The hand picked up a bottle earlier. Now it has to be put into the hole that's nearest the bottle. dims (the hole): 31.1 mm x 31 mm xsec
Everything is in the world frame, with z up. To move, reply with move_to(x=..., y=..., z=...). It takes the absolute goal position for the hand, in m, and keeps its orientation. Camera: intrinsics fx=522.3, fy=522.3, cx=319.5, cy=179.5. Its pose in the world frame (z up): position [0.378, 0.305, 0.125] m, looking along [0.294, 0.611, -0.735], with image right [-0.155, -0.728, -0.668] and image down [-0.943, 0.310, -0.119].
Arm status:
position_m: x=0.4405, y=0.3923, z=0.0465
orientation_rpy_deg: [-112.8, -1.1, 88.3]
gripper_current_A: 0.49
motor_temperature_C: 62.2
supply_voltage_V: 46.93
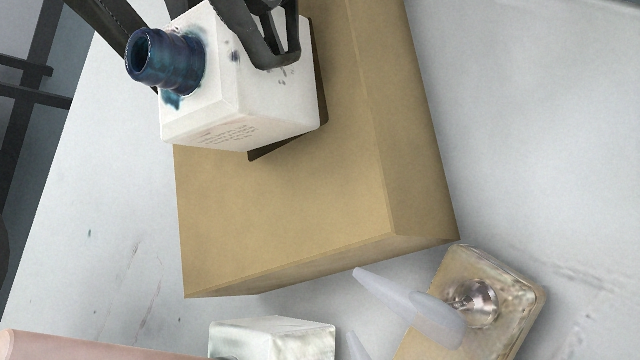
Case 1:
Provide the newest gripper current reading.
0.49 A
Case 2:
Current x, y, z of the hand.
x=0.4405, y=0.3923, z=0.0465
